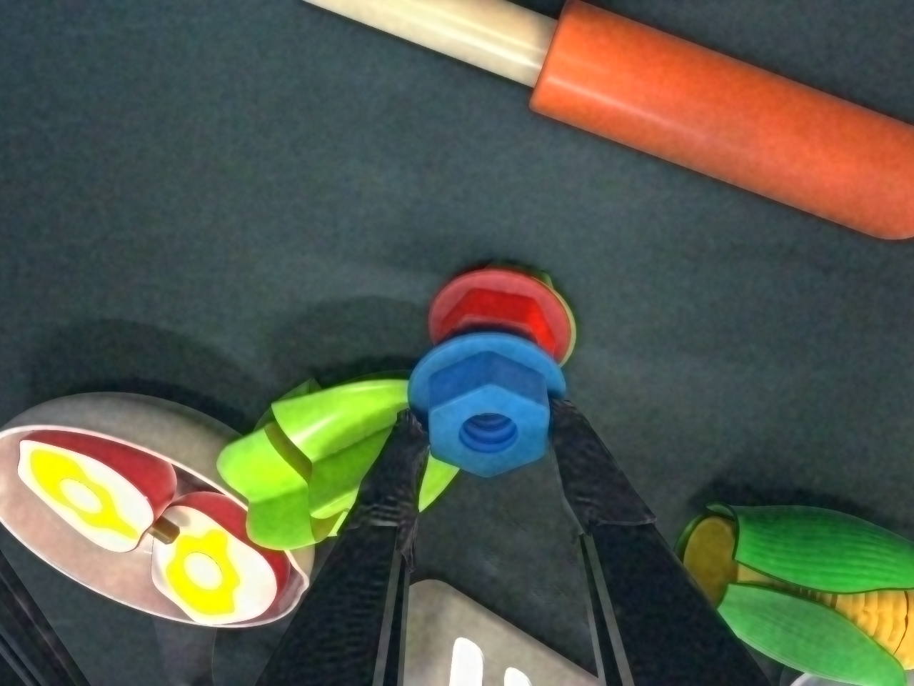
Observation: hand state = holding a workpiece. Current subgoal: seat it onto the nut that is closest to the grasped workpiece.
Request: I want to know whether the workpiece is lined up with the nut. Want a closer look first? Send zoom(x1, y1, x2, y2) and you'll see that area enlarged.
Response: zoom(320, 240, 580, 500)
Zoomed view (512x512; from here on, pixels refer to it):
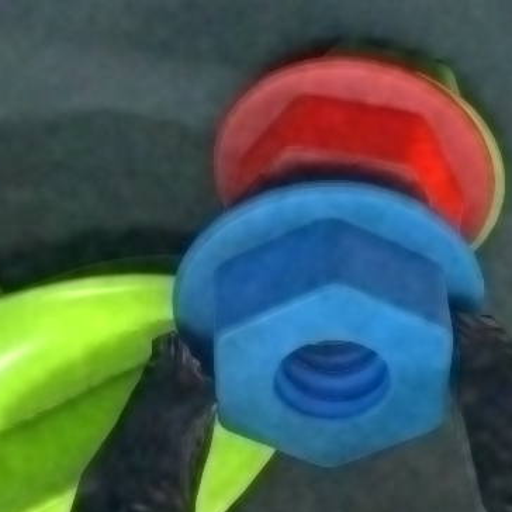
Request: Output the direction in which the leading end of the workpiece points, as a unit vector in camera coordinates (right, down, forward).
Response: [-0.01, -0.62, 0.79]
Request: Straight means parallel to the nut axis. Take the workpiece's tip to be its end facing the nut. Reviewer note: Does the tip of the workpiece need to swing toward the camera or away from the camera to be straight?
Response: The tip needs to swing 2° toward the camera.
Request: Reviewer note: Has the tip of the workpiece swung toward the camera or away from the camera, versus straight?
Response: The tip has swung 2° away from the camera.
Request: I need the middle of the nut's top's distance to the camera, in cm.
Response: 14.2 cm
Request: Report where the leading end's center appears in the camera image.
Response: x=327, y=298
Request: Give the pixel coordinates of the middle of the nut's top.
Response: x=336, y=240
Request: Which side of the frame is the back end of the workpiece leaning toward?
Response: Right
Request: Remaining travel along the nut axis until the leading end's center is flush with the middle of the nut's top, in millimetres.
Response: 7.0 mm
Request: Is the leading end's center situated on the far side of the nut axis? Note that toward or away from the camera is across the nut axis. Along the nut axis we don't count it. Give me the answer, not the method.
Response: yes
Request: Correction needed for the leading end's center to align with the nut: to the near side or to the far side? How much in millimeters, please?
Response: near side, 2.6 mm
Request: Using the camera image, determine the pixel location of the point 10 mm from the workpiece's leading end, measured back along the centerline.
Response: x=331, y=362
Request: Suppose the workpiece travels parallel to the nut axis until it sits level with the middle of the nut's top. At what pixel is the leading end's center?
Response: x=336, y=257
